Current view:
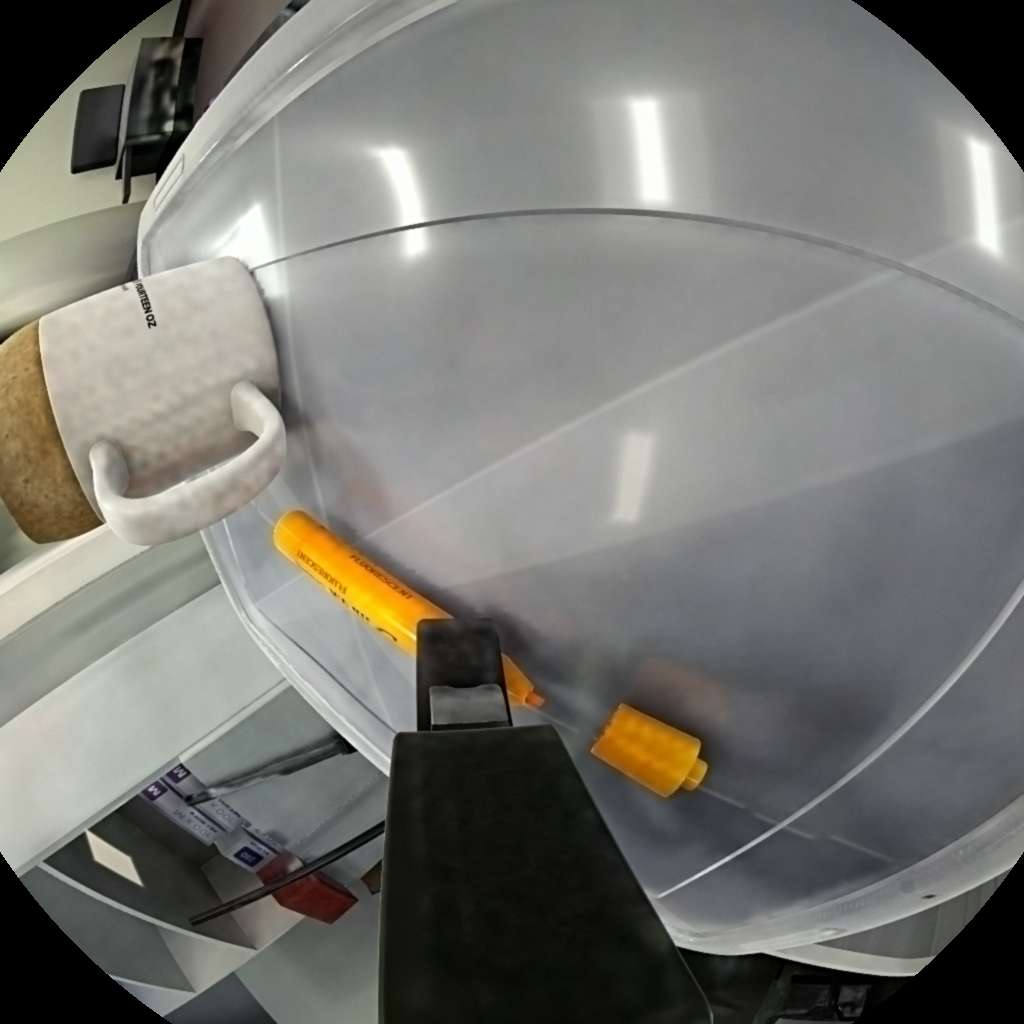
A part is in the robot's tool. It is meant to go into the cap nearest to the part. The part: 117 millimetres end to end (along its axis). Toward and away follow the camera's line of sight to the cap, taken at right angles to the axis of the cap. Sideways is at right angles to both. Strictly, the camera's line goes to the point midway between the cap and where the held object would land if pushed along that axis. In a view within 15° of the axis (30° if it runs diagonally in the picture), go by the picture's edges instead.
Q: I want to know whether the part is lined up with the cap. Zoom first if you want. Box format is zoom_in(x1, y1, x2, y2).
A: zoom_in(470, 650, 630, 810)
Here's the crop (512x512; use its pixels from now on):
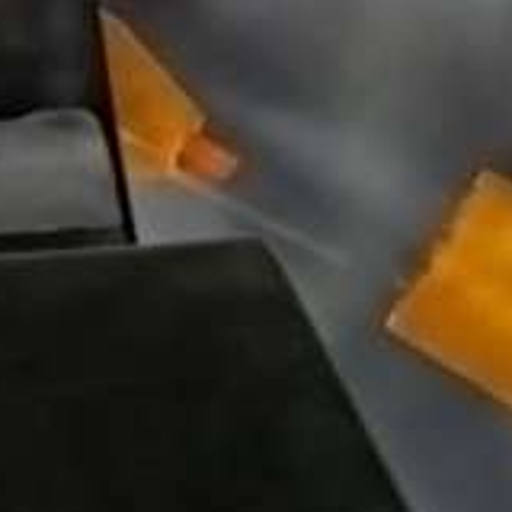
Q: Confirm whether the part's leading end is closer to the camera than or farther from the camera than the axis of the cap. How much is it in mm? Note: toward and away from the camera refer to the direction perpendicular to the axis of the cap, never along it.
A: Unclear from this view: somewhere between 18 mm closer and 5 mm farther. A closer look or another angle would help.
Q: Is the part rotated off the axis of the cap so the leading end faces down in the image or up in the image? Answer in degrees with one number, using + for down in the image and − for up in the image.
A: -2
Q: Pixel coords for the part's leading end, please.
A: (232, 175)
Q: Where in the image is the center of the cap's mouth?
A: (436, 248)
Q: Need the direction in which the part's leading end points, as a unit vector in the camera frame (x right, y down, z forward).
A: [0.83, 0.40, -0.39]
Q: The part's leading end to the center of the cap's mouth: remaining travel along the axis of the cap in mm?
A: 18 mm
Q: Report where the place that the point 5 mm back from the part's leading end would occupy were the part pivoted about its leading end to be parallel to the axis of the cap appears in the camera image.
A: (184, 145)
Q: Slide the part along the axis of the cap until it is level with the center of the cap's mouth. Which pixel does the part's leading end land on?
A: (413, 284)
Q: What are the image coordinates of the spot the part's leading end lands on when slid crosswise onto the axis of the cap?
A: (255, 140)
